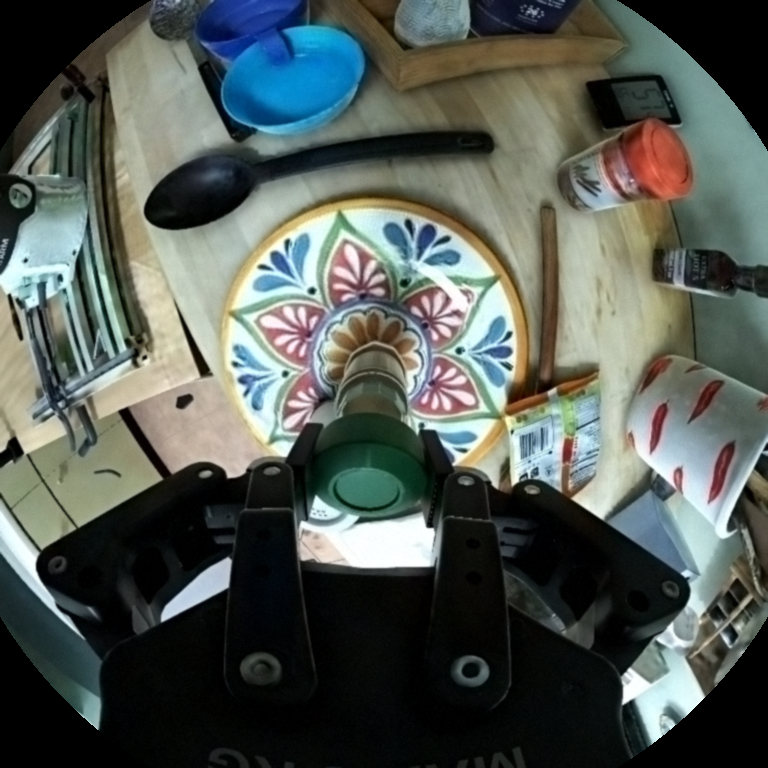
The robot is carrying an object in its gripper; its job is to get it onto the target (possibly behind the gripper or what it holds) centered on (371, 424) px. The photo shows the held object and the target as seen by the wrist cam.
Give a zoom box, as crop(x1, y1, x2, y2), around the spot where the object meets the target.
crop(250, 300, 480, 530)
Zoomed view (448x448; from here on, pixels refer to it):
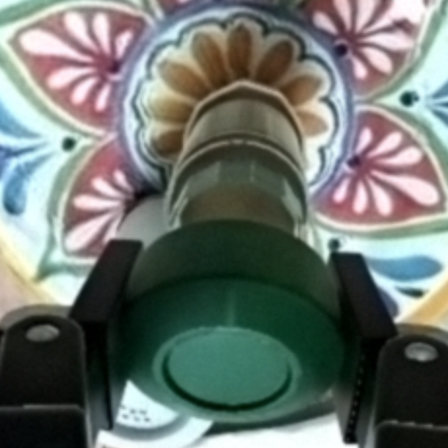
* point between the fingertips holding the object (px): [231, 285]
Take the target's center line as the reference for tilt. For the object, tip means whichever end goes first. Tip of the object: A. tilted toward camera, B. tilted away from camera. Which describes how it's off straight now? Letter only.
A
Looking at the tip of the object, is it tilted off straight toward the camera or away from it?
Toward
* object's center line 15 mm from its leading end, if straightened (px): [229, 346]
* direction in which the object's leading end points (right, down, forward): [0.02, -0.53, 0.85]
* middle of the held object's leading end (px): [232, 299]
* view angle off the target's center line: 27 degrees
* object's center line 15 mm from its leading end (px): [228, 360]
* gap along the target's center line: 35.5 mm
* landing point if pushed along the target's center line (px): [238, 222]
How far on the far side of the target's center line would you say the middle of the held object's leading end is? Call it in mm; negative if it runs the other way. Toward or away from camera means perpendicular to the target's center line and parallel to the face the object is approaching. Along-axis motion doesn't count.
-5.3
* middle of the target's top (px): [236, 242]
